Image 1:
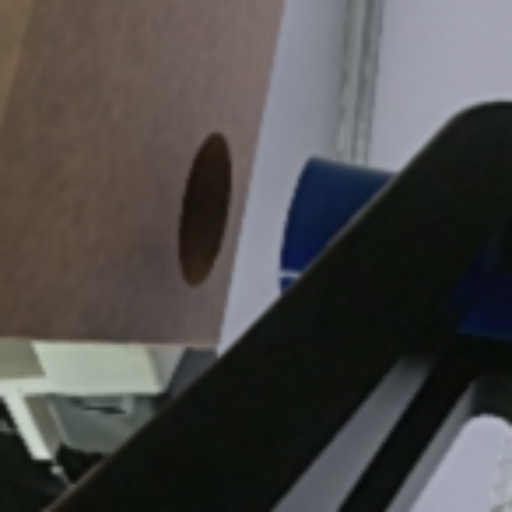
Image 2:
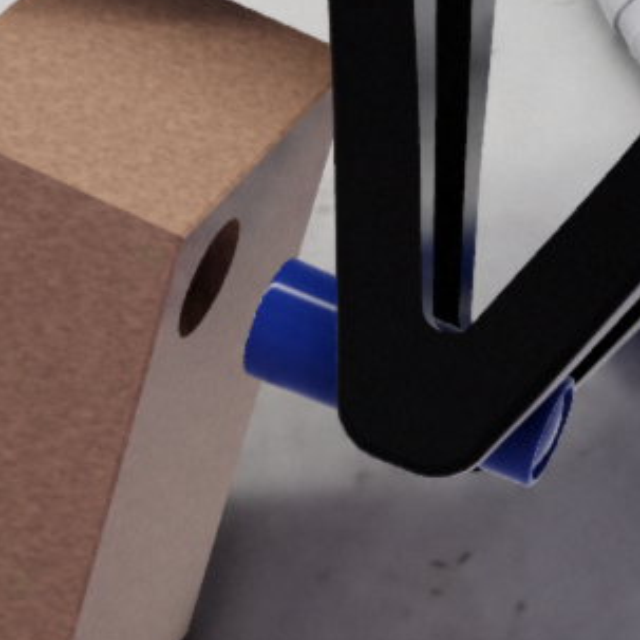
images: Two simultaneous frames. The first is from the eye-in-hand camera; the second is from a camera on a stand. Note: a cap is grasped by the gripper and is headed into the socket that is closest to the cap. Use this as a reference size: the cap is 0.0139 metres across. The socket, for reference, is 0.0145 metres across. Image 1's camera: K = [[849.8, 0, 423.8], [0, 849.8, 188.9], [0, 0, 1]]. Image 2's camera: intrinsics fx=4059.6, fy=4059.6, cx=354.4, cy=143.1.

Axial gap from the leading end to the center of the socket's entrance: 8.5 mm
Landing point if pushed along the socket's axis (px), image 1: [212, 213]
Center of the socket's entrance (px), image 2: [209, 278]
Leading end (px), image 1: [299, 226]
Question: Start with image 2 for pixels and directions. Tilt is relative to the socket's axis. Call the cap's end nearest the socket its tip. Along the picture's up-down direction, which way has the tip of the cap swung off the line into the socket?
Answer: Downward
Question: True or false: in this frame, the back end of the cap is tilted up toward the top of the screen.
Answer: True
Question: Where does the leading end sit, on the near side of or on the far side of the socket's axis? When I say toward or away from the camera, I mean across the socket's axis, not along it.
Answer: Near side
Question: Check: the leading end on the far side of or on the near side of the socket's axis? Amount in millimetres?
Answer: 1.6 mm to the near side
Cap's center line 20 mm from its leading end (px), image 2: [434, 384]
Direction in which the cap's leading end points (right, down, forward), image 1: [-0.98, -0.19, 0.06]
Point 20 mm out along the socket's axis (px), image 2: [369, 352]
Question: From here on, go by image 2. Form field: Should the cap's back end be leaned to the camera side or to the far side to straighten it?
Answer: The back end should be leaned 2° to the far side.
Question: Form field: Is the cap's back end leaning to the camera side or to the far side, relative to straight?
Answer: The back end leans 2° to the camera side.
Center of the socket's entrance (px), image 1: [207, 209]
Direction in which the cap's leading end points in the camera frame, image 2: [-0.90, -0.36, 0.24]
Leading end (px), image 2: [270, 315]
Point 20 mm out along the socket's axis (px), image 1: [419, 240]
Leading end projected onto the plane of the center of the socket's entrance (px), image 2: [202, 284]
